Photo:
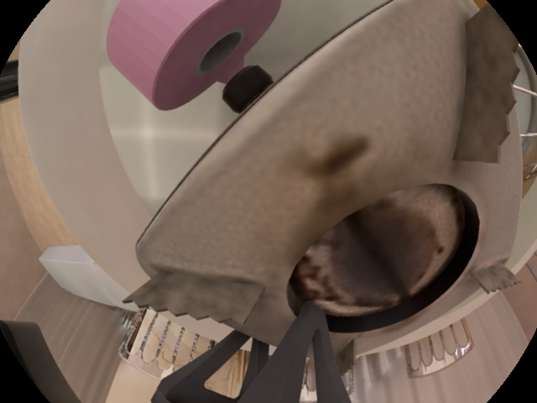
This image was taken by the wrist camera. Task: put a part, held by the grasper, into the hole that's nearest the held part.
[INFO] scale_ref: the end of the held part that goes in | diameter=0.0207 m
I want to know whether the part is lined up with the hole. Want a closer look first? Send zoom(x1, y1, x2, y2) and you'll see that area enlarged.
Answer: zoom(120, 0, 320, 200)
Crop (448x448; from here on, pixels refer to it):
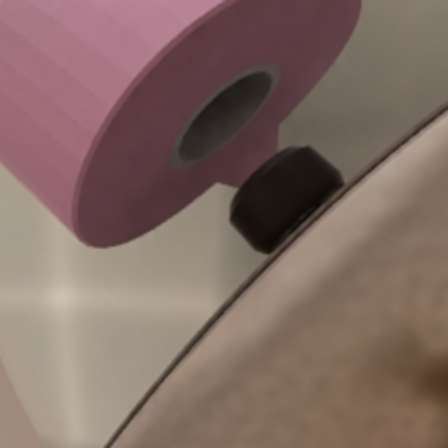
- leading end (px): (262, 177)
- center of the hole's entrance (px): (226, 117)
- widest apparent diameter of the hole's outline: 124 px
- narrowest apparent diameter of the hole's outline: 40 px
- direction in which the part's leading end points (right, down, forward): [-0.69, -0.65, -0.32]
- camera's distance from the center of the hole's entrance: 9.0 cm
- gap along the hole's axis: 13.5 mm
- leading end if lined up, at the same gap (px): (277, 163)
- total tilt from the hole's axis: 1 degree
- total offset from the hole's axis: 3.6 mm
